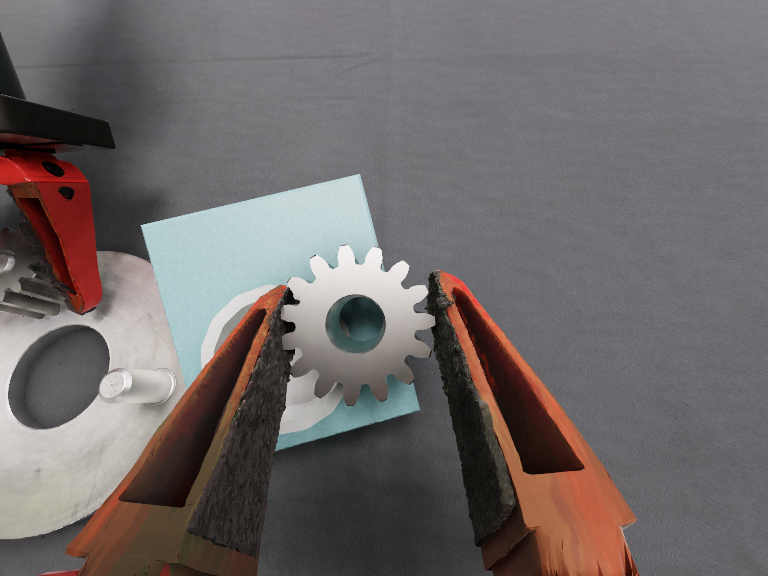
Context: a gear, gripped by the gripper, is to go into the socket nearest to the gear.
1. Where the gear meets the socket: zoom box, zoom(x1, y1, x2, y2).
zoom(160, 80, 600, 520)
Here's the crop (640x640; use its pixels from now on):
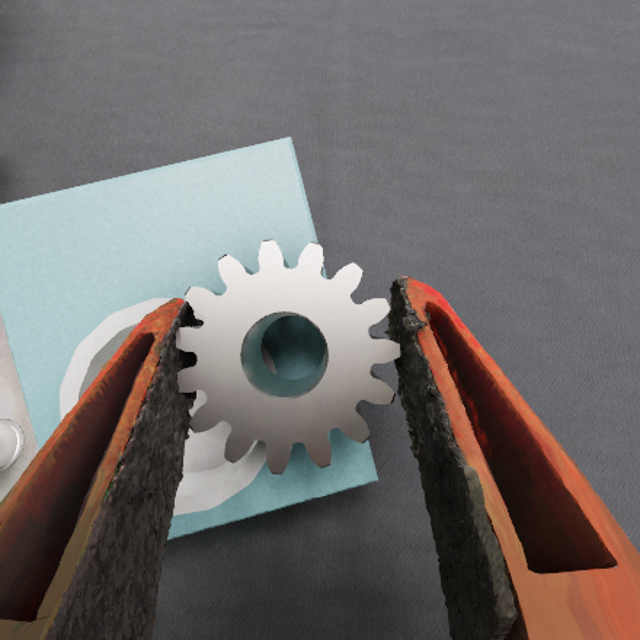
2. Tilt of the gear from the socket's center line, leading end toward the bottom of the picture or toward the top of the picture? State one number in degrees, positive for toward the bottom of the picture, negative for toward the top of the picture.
3
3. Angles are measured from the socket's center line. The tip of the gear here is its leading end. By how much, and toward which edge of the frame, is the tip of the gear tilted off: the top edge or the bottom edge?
3° toward the bottom edge
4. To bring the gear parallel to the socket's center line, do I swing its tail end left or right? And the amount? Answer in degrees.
right, 3 degrees
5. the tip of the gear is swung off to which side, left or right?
right
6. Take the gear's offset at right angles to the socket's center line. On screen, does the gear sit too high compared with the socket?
Yes
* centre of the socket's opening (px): [172, 407]
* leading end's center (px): [293, 347]
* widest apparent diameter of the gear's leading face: 180 px
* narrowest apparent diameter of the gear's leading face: 177 px
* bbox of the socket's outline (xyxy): [79, 316, 264, 496]
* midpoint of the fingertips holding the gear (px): [288, 330]
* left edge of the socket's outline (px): [77, 408]
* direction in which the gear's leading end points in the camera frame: [-0.01, 0.04, 1.00]
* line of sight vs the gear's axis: 5 degrees
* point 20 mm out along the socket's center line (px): [145, 431]
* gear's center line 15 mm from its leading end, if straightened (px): [292, 355]
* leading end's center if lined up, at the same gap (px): [164, 414]
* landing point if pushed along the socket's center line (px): [293, 343]
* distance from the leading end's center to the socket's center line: 33.6 mm
